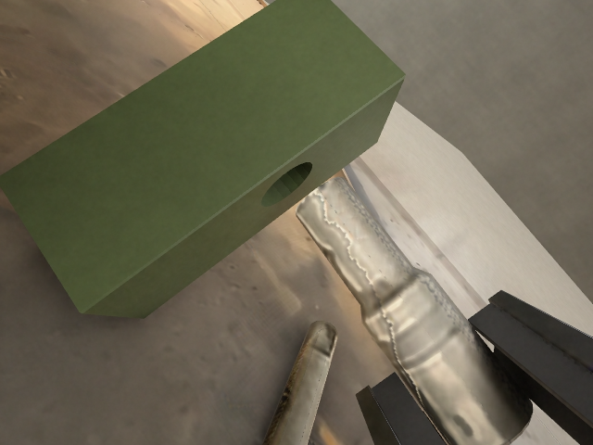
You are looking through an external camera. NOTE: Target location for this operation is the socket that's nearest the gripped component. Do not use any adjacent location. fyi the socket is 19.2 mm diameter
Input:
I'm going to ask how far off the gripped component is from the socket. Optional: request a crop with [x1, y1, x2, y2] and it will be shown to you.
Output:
[190, 70, 540, 420]
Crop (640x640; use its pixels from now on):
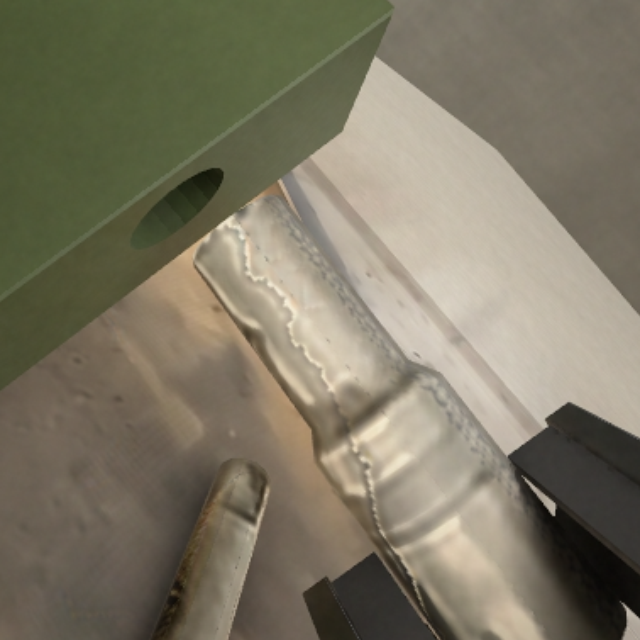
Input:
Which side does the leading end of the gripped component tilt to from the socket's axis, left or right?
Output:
right
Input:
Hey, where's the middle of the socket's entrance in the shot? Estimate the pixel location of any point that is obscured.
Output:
(177, 210)
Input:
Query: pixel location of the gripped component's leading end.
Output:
(235, 228)
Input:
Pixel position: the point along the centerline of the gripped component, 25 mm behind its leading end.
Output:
(331, 356)
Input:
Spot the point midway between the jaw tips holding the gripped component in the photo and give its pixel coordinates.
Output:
(473, 552)
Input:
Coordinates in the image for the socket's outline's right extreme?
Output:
(223, 170)
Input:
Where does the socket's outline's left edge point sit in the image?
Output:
(132, 249)
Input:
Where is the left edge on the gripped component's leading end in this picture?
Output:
(191, 262)
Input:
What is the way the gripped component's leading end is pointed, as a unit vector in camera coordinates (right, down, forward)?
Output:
[-0.57, -0.79, 0.21]
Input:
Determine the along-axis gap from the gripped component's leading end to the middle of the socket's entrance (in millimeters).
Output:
8.5
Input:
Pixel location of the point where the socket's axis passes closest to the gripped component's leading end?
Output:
(210, 249)
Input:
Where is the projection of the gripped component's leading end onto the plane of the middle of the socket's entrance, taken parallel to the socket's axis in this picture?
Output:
(202, 190)
